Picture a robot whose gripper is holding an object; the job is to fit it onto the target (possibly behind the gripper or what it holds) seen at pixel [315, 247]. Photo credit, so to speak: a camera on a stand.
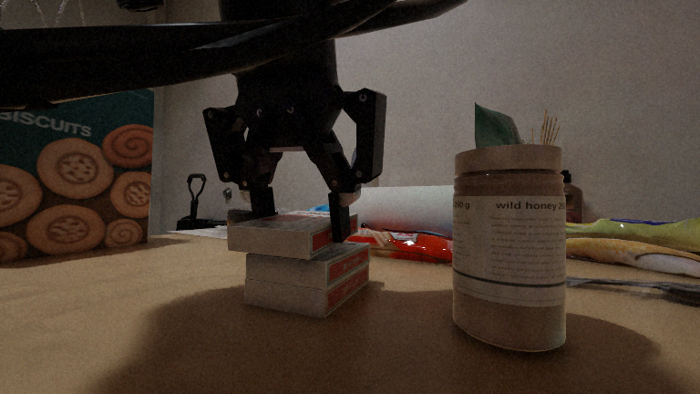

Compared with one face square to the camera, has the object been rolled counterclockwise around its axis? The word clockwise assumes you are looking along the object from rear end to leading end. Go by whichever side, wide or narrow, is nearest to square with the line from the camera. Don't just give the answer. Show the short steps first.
Across its leading end, its midline runs from [268, 237] to [338, 243]
Square to the camera, that would run from [259, 242] to [341, 238]
So it's rolled about 32° clockwise
=> no

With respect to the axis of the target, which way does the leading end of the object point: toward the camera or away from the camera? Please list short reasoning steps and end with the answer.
If it were straight, the object would be seen about 82° from end-on
It's seen about 77° from end-on
Its rear end leans 82 - 77 = 5° toward the camera, so its leading end points away from the camera
=> away

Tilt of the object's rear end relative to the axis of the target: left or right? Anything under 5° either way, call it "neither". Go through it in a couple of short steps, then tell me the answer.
Leading end at [301, 240]
10 mm back along its center line: [301, 228]
If it were straight, that would be at [301, 228]
The difference has a component of 0.4 px left
At about 1.25 px/mm, that's 0.4 / 1.25 = 0.3 mm
Its rear end leans asin(0.3 / 10) = 2° that way, so its leading end points right
=> neither

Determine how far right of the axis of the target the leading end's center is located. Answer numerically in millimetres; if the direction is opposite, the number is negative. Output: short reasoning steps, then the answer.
Leading end at [301, 240], target at [315, 247]
Gap along the axis ≈ 6.5 mm
Pushed straight on, it lands at [301, 248]
Its miss has a component of 14.4 px left
Scale that way ≈ 1.23 px/mm
Offset = 14.4 / 1.23 = 11.7 mm
=> -11.7
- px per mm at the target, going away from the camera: 0.2
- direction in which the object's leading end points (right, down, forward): [0.01, 1.00, 0.07]
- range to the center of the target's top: 23.3 cm
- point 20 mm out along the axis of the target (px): [316, 223]
